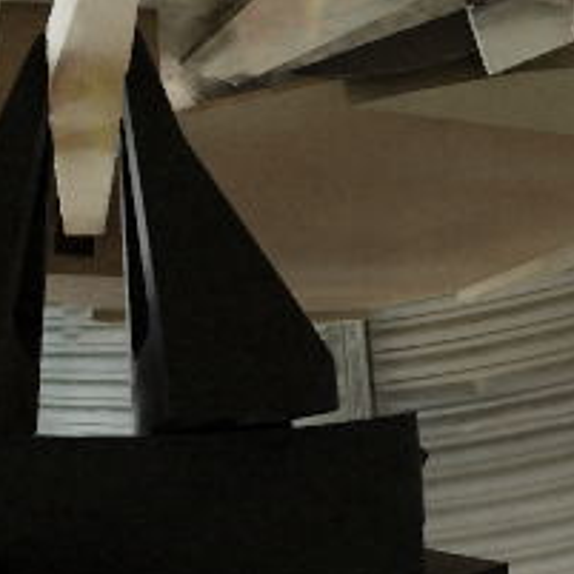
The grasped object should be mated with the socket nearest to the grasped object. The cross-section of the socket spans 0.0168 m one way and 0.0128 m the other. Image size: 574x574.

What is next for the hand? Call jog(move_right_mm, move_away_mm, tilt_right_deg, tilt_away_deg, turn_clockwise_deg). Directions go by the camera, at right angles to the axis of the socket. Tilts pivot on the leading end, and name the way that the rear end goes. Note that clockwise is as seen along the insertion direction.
jog(-2.0, -5.0, 1, -2, 3)
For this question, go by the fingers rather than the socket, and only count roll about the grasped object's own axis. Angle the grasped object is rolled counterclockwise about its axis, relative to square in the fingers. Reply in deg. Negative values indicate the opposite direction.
2.2
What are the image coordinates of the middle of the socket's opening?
x=75, y=227
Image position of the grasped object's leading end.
x=83, y=210
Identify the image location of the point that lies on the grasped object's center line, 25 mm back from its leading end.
x=85, y=172
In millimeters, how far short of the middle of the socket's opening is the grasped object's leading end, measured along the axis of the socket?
Unclear from this far: roughly 0 to 18 mm. A closer look would settle it.
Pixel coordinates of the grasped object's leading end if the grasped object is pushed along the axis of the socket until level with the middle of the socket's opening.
x=83, y=211
